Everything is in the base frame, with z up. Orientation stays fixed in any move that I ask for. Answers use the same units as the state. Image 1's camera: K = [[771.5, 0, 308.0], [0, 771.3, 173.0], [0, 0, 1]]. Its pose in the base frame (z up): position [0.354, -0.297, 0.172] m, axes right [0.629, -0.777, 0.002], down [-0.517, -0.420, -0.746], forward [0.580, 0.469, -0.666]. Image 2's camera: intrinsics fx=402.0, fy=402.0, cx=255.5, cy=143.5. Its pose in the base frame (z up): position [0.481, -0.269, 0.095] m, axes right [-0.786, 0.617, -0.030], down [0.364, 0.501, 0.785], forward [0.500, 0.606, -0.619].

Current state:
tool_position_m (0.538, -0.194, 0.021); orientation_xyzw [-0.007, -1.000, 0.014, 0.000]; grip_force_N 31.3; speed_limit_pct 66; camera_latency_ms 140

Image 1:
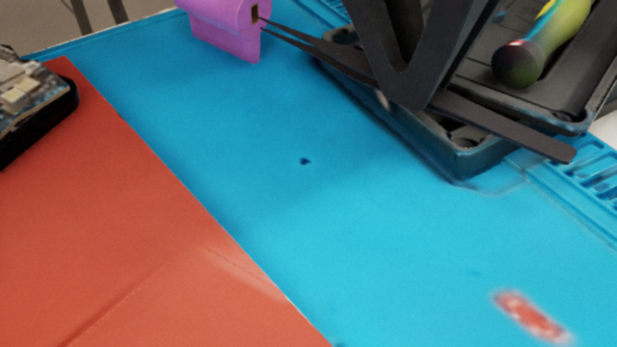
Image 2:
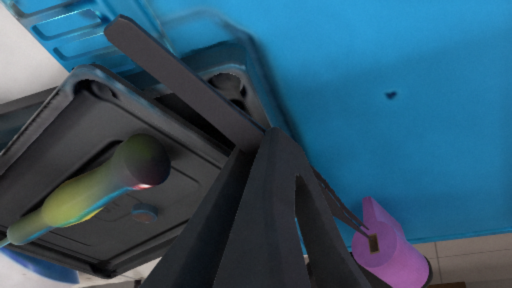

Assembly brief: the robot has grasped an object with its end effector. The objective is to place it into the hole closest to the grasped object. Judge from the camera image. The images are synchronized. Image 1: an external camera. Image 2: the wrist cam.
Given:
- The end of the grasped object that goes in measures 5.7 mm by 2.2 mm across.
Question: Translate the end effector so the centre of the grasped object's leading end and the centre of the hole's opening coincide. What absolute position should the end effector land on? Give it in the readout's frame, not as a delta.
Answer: (0.538, -0.192, 0.024)

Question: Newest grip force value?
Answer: 31.3 N
